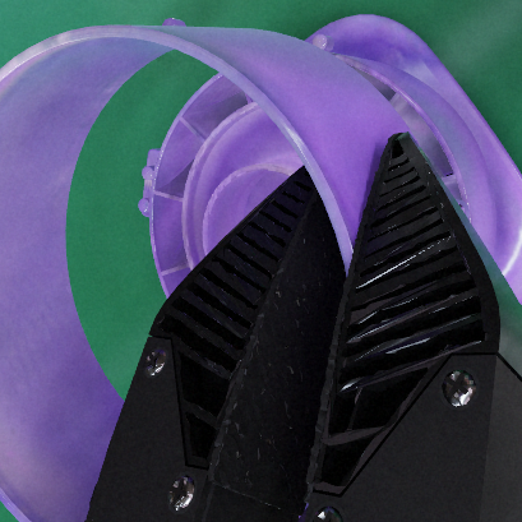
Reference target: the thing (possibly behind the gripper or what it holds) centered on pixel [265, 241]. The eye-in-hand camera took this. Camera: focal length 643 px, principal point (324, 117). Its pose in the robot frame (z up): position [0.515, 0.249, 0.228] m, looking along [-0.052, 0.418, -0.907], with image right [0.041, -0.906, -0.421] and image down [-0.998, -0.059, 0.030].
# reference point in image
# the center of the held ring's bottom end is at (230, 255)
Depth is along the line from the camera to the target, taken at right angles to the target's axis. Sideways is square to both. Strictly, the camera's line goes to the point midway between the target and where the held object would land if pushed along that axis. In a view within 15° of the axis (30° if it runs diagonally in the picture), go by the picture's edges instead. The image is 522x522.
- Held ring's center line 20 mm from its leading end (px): (187, 273)
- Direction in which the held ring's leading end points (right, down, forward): [0.41, -0.02, 0.91]
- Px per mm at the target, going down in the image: 3.1
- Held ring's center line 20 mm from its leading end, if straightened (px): (186, 273)
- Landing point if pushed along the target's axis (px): (279, 235)
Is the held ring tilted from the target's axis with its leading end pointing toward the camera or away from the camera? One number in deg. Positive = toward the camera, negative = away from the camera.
-1
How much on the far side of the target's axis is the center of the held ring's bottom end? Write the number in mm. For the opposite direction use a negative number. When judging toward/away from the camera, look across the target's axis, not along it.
-5.7
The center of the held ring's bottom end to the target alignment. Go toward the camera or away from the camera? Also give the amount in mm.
5.7 mm away
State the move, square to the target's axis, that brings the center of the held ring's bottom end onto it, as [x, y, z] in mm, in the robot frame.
[-2.5, 5.1, 0.0]
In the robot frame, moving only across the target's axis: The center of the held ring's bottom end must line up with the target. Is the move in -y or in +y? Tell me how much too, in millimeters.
5.1 mm +y
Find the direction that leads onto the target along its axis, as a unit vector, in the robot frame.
[0.00, 0.00, -1.00]
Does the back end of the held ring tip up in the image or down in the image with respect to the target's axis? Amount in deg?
0°
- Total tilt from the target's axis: 1°
